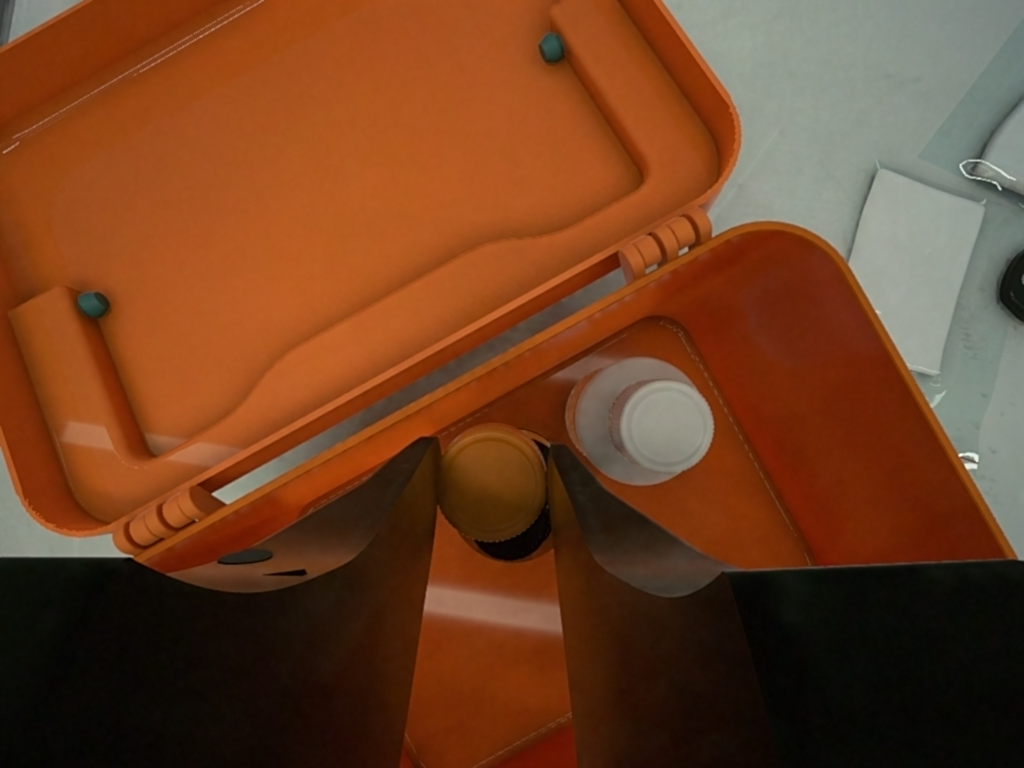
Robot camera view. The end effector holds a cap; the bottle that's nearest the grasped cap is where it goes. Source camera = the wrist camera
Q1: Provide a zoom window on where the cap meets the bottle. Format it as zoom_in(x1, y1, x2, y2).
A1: zoom_in(360, 310, 660, 610)
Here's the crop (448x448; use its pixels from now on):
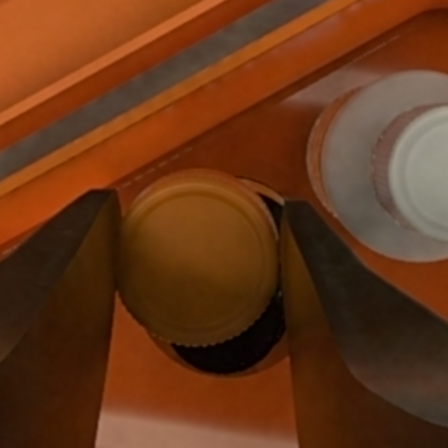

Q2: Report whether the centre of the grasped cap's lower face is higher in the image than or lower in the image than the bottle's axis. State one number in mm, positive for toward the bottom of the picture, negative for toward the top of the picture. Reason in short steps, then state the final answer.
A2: Leading end at (198, 247), bottle at (222, 313)
Gap along the axis ≈ 11.7 mm
Pushed straight on, it lands at (202, 239)
Its miss has a component of 74.1 px toward the top of the picture
Scale that way ≈ 5.1 px/mm
Offset = 74.1 / 5.1 = 14.5 mm
Answer: -14.5

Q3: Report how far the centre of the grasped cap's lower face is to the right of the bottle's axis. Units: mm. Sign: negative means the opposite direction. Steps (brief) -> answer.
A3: Leading end at (198, 247), bottle at (222, 313)
Gap along the axis ≈ 11.7 mm
Pushed straight on, it lands at (202, 239)
Its miss has a component of 20.2 px to the left
Scale that way ≈ 5.07 px/mm
Offset = 20.2 / 5.07 = 4.0 mm
Answer: -4.0
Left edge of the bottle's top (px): (161, 313)
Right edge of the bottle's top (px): (283, 314)
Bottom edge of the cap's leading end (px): (198, 327)
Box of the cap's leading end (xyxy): [119, 168, 278, 327]
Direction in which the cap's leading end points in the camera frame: [0.01, 0.01, 1.00]
